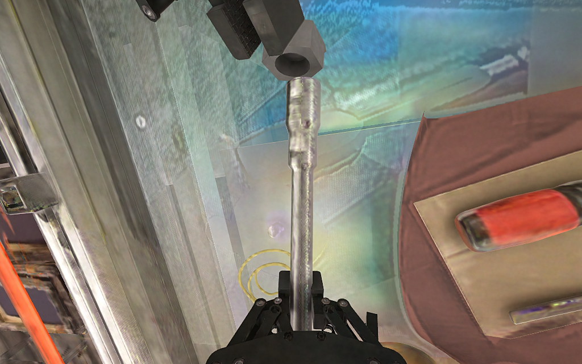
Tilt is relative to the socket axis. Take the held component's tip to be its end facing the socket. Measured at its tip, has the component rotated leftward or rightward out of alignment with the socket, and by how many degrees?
Leftward, 4°
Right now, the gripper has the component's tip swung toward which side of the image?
Left
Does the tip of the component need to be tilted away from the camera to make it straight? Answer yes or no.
yes
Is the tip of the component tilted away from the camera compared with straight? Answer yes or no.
no
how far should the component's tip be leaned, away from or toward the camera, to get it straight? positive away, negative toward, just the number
+8°
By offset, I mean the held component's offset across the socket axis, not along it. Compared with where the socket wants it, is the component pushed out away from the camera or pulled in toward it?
Pulled in
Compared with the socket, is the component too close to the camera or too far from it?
Too close
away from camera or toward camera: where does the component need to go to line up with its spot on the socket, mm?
away from camera, 2 mm
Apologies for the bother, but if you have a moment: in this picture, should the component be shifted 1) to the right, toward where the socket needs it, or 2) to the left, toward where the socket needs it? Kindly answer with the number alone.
2
